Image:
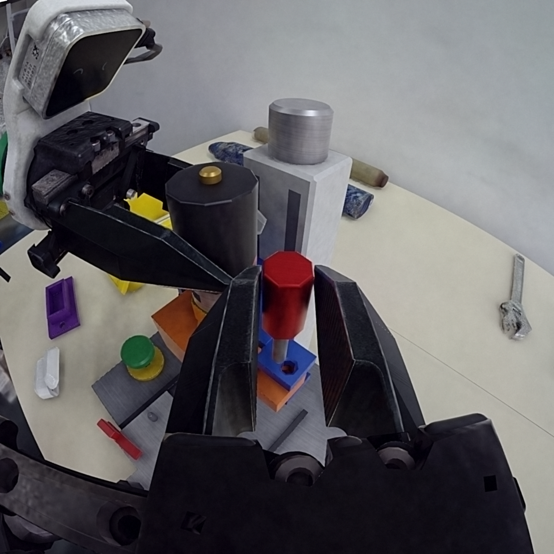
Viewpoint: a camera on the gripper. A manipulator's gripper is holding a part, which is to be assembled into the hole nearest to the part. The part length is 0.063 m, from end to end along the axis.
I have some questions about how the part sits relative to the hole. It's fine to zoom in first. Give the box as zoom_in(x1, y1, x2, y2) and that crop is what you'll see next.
zoom_in(230, 310, 330, 410)
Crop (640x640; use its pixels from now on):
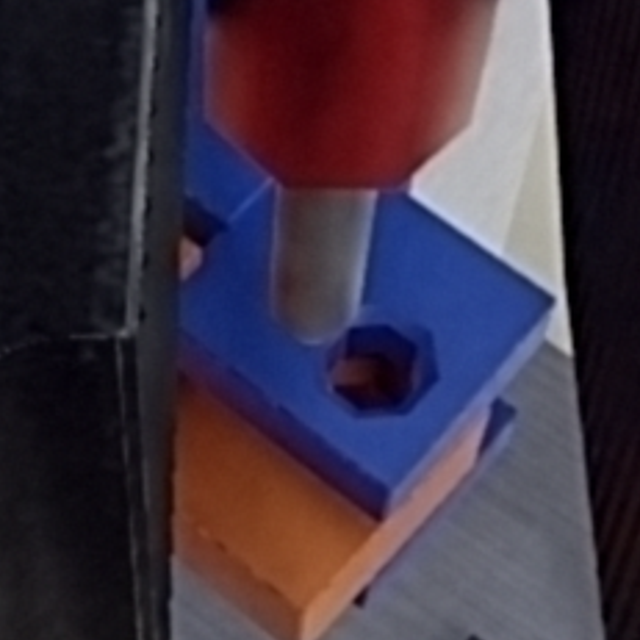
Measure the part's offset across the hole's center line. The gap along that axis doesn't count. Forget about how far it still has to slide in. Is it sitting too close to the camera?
Yes
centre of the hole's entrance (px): [374, 360]
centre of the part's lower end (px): [310, 329]
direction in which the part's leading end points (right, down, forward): [-0.04, 0.67, 0.74]
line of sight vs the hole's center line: 25 degrees
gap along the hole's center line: 9.9 mm
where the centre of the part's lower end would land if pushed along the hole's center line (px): [305, 384]
